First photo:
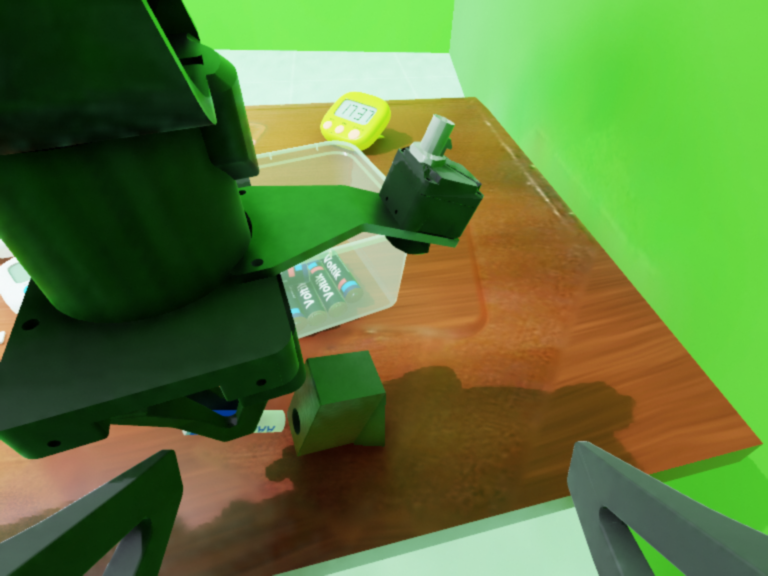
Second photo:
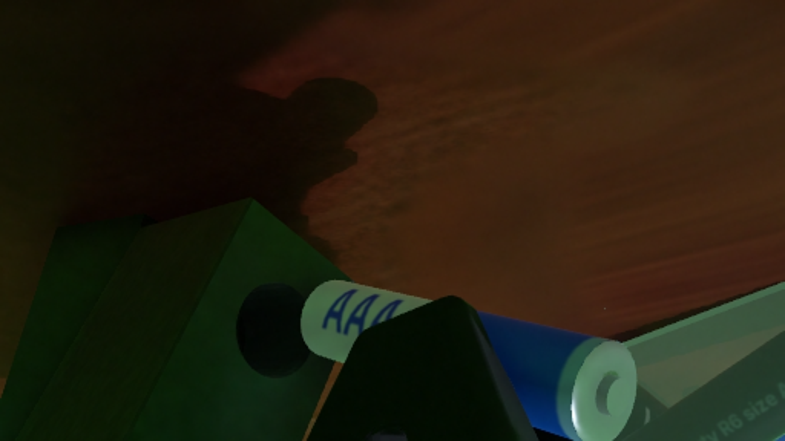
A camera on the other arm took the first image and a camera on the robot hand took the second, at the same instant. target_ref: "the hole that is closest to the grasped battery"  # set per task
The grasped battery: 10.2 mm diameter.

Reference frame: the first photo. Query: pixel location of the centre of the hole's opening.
(296, 421)

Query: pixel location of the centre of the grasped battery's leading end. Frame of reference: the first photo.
(281, 420)

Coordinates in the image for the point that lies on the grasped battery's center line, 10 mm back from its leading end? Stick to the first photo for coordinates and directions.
(262, 421)

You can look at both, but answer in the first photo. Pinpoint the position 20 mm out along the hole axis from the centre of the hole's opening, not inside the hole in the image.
(254, 430)

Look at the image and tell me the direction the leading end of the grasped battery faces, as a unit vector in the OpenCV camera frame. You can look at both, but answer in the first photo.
[0.81, 0.16, 0.56]

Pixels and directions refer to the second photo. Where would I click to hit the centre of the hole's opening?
(276, 329)

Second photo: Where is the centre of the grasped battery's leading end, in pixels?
(330, 317)

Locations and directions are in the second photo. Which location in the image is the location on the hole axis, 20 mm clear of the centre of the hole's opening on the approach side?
(378, 320)

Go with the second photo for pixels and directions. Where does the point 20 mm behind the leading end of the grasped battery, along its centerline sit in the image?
(433, 346)

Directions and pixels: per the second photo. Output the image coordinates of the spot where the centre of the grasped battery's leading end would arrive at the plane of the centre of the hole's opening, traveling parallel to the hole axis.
(303, 320)

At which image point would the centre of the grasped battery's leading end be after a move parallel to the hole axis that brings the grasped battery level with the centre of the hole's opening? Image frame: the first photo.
(293, 418)

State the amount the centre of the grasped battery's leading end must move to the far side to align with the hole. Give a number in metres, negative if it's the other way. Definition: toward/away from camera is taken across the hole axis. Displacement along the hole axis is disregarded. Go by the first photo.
-0.0045

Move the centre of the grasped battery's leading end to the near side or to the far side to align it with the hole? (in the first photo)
Near side

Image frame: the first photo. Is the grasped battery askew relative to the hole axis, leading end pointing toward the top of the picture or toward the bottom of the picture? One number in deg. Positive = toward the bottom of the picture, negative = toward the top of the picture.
+10

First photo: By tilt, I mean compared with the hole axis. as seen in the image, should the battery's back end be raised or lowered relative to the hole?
it should be lowered.

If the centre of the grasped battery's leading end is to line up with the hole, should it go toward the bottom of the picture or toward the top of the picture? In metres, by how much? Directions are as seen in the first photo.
Down, 0.0016 m

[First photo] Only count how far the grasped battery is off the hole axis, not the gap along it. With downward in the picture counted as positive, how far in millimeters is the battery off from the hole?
-1.6 mm

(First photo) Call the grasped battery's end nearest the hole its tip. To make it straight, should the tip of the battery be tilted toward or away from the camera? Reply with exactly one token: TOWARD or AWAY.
TOWARD

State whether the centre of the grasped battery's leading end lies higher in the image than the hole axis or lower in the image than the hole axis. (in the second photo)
Higher

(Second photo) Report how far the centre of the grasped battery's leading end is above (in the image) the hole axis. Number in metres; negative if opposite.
+0.0009
